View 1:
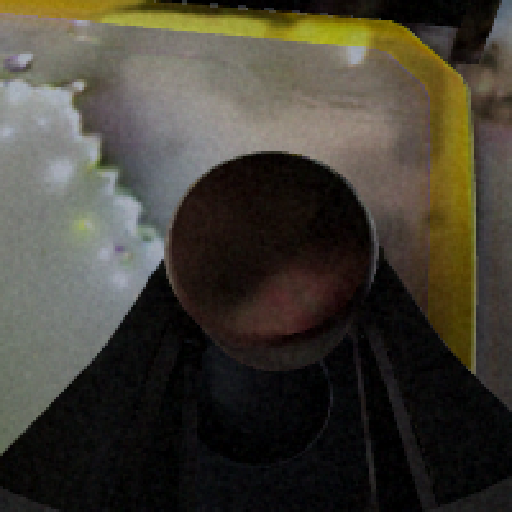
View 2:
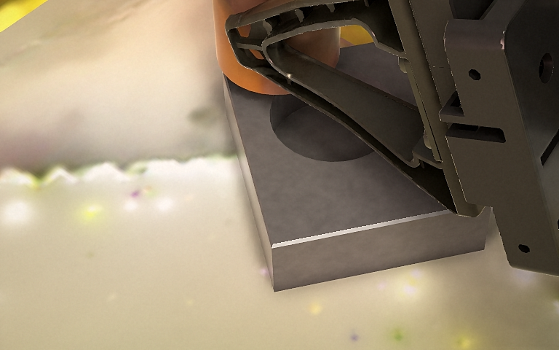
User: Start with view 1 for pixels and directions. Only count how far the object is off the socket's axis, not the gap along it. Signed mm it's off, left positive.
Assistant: -6 mm
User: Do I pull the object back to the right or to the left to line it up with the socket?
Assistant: left
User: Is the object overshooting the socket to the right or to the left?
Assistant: right
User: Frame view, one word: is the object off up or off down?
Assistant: up
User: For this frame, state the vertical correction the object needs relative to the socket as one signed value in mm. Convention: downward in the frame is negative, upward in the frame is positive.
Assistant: -22 mm
